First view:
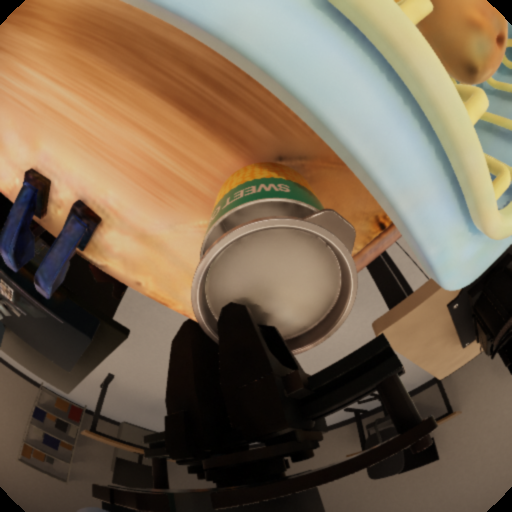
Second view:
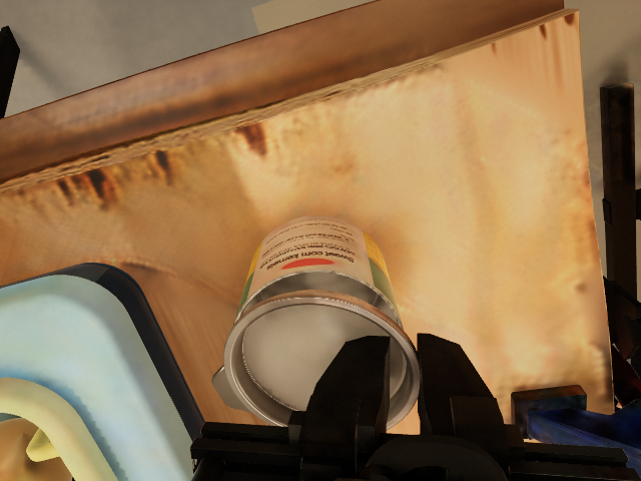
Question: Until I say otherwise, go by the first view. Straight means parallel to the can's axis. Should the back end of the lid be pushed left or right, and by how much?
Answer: Left, 4°

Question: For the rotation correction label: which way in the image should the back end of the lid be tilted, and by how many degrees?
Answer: Left, 4°

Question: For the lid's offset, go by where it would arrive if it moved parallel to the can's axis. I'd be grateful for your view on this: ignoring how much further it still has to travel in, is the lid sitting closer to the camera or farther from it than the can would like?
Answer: farther

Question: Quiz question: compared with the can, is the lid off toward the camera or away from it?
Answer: Away from it

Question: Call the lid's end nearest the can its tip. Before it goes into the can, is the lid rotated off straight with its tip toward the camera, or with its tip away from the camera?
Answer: It's rotated with its tip away from the camera.
